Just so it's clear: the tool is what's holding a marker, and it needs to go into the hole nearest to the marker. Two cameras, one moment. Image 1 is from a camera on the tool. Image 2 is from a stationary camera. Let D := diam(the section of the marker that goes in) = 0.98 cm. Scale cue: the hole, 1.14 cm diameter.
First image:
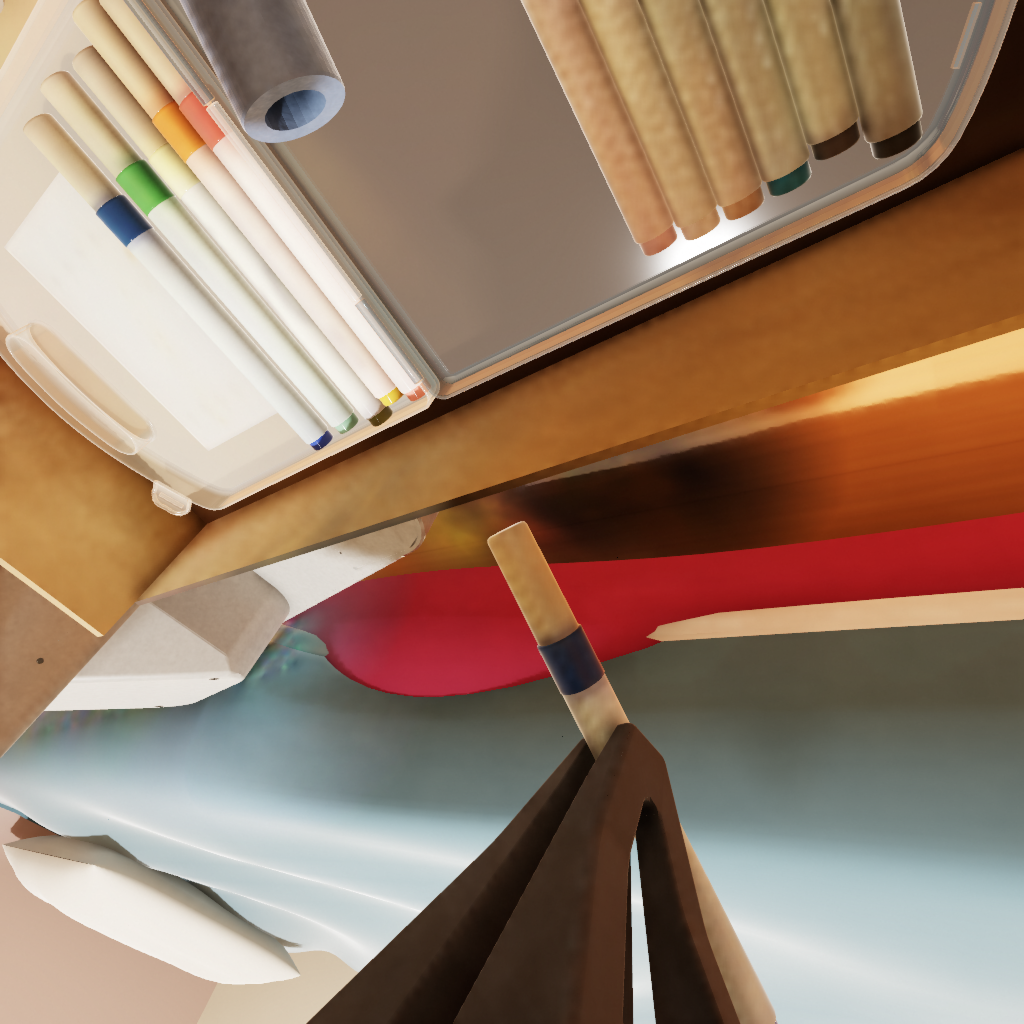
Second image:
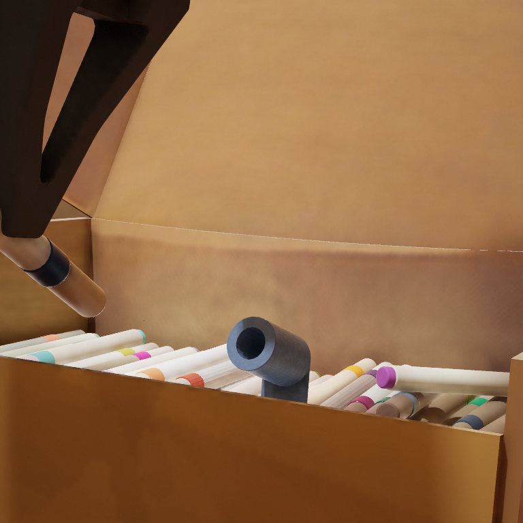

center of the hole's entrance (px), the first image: (295,111)
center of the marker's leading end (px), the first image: (505,529)
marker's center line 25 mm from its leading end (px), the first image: (556,630)
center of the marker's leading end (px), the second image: (92,303)
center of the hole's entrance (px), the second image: (250,343)
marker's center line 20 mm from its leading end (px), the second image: (62,277)
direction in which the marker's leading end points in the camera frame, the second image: [0.31, 0.38, 0.87]
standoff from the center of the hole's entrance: 87.1 mm
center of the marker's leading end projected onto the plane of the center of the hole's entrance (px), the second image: (235,364)
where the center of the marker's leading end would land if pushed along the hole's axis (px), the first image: (315,129)
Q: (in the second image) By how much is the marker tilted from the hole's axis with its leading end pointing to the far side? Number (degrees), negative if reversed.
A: 5.8
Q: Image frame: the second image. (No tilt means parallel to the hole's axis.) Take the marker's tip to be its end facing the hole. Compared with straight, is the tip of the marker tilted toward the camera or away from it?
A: The tip is tilted 5.8° away from the camera.
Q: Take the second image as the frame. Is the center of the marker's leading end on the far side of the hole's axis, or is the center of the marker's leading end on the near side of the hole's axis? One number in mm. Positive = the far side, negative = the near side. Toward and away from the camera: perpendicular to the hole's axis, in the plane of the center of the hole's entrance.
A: 2.1
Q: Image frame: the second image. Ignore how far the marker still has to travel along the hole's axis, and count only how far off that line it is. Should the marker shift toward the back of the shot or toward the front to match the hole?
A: Toward the front
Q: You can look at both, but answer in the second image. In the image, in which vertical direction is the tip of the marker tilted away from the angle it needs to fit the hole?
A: Down
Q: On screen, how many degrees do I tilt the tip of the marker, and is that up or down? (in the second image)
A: 9.4°, up
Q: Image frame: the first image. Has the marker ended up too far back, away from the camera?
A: Yes
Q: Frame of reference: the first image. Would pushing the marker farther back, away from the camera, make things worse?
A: Yes
